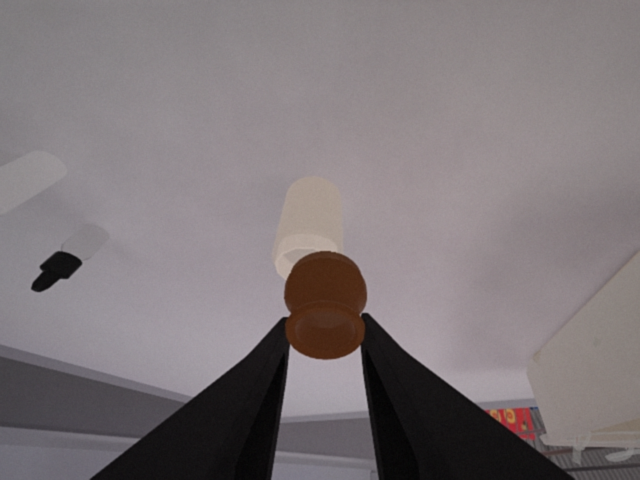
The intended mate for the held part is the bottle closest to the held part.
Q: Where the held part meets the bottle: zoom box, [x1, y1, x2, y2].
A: [240, 210, 410, 380]
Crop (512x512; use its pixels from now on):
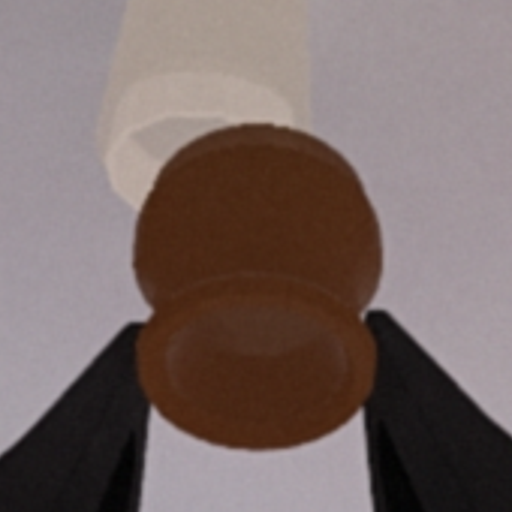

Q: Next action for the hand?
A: Swing the held part's back end 15° away from the camera, pivoting on its leading end. Move the held part 10.6 mm left. Then push it straight on.

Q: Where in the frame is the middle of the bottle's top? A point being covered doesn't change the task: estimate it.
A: (201, 175)

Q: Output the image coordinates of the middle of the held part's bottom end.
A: (257, 216)

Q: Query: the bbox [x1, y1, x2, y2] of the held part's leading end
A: [148, 124, 367, 296]

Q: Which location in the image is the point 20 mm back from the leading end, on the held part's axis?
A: (256, 301)

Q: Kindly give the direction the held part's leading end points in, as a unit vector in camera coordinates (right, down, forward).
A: [0.03, -0.49, 0.87]

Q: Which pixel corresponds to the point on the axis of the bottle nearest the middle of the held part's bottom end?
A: (197, 209)

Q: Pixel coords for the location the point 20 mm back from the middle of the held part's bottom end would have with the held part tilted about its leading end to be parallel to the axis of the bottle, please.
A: (254, 322)

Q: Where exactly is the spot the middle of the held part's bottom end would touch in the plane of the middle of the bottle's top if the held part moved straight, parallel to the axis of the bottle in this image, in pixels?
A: (258, 182)
